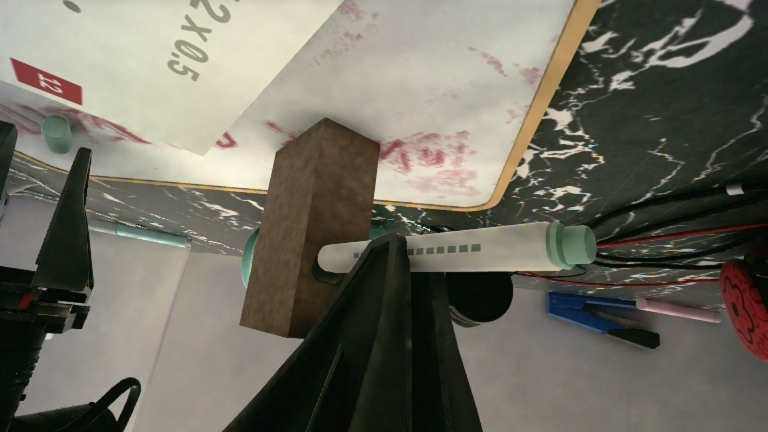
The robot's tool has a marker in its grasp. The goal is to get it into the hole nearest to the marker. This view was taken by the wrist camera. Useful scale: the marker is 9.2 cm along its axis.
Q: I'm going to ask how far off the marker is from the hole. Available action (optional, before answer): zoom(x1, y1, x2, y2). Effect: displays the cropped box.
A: zoom(280, 190, 380, 290)
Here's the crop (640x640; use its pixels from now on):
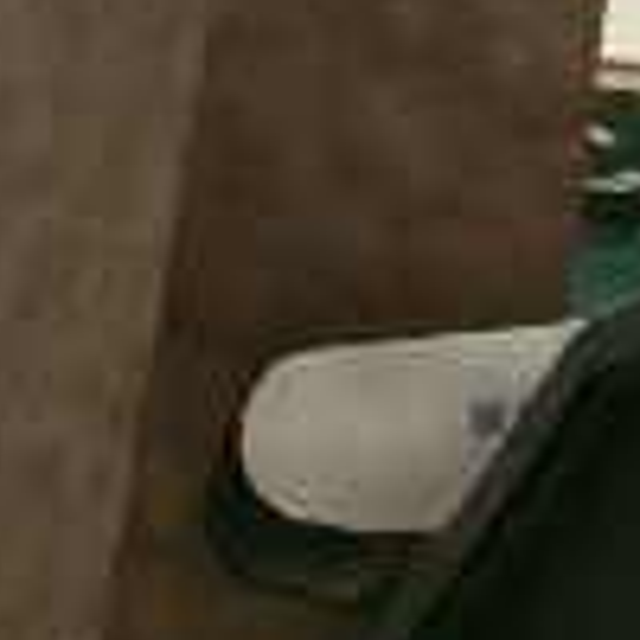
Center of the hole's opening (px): (314, 504)
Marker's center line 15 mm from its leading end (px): (478, 433)
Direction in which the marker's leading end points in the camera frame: [-0.69, 0.12, 0.71]
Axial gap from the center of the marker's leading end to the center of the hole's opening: 5.8 mm
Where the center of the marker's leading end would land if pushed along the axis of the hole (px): (275, 447)

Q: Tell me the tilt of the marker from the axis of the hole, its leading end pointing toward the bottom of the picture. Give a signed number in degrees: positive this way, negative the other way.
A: -2

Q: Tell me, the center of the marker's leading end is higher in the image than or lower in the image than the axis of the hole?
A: Higher

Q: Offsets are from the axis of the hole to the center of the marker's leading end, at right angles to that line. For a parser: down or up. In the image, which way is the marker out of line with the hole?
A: up

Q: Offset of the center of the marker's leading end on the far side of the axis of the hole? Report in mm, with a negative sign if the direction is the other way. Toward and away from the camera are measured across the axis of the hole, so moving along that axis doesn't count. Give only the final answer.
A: -2.5

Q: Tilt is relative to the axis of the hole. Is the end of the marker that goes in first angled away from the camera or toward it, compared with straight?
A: toward
